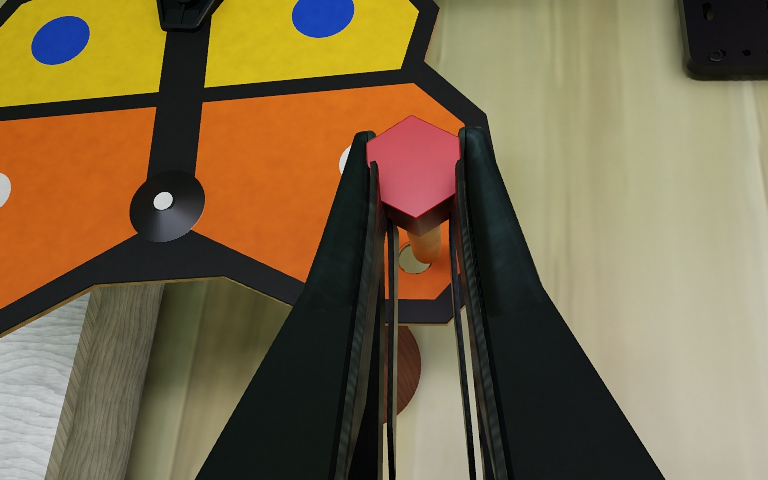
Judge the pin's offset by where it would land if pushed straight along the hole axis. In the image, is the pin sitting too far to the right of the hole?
Yes
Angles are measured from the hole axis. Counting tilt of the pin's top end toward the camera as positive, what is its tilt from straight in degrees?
13°
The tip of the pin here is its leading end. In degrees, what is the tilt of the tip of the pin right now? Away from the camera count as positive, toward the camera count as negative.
+13°
